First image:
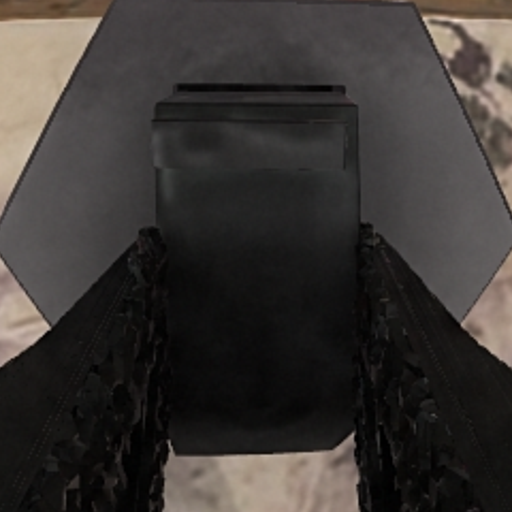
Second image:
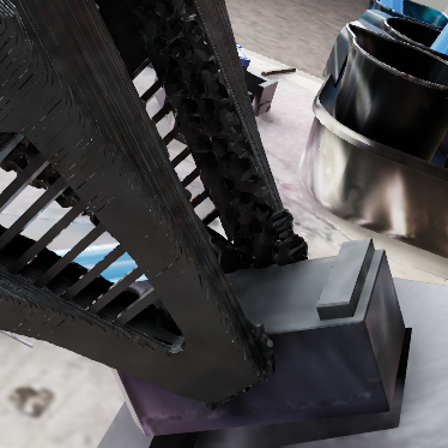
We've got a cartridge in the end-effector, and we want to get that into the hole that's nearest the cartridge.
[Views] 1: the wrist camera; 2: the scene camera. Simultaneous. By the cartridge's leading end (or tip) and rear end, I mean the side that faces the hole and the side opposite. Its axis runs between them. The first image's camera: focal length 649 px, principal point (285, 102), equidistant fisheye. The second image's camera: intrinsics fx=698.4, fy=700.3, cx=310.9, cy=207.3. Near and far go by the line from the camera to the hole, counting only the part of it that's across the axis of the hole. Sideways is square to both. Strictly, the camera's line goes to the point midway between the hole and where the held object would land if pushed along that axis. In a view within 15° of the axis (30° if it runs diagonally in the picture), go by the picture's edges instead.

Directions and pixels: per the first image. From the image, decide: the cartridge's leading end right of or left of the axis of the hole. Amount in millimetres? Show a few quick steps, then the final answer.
Leading end at (264, 256), hole at (262, 247)
Gap along the axis ≈ 4.1 mm
Pushed straight in, it lands at (262, 247)
Its miss has a component of 0.2 px right
Scale that way ≈ 5.64 px/mm
Offset = 0.2 / 5.64 = 0.0 mm
Final answer: 0.0 mm

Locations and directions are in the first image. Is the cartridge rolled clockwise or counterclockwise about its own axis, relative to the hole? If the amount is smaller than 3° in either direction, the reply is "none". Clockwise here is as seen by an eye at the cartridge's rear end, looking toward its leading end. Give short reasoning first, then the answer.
Across its leading end, its midline runs from (177, 255) to (352, 256)
Matched to the hole, that would run from (177, 254) to (352, 257)
So it's rolled about 1° counterclockwise
Final answer: none

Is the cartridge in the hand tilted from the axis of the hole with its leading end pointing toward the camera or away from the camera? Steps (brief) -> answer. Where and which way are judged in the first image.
If it were straight, the cartridge would be seen about 24° from end-on
It's seen about 19° from end-on
Its rear end leans 24 - 19 = 5° toward the camera, so its leading end points away from the camera
Final answer: Away

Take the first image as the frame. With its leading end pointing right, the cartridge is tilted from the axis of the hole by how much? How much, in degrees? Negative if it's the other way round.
+4
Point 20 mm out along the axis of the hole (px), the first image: (271, 299)
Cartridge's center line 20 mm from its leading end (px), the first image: (261, 301)
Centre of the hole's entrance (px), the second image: (275, 395)
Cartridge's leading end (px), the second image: (267, 381)
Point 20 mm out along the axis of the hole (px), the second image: (237, 322)
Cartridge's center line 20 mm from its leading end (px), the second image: (239, 300)
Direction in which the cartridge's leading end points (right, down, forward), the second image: [0.27, 0.90, 0.34]
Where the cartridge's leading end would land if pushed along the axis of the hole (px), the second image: (275, 395)
